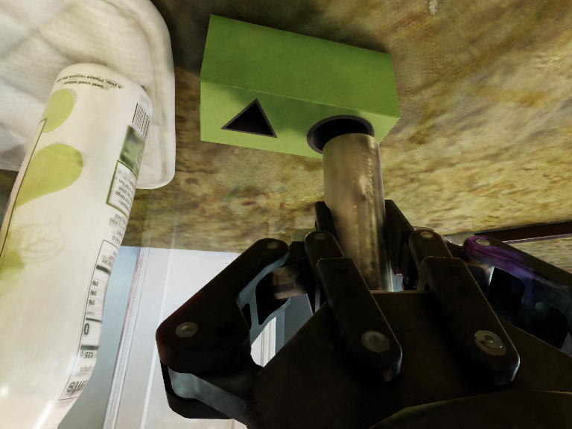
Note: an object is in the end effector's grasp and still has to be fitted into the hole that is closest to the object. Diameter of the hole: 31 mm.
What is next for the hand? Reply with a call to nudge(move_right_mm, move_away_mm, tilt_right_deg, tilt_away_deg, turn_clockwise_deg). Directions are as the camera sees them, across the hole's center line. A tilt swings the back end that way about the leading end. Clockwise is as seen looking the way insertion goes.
nudge(-5.2, 0.1, 0, -4, 0)
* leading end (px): (350, 148)
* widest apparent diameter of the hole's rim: 57 px
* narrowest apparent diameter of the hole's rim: 34 px
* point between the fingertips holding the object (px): (351, 218)
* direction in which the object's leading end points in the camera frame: [0.01, -0.94, 0.35]
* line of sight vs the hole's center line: 53 degrees
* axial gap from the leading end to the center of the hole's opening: 7.8 mm
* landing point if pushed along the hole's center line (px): (349, 136)
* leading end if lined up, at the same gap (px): (340, 149)
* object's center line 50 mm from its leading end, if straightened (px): (356, 235)
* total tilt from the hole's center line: 4 degrees
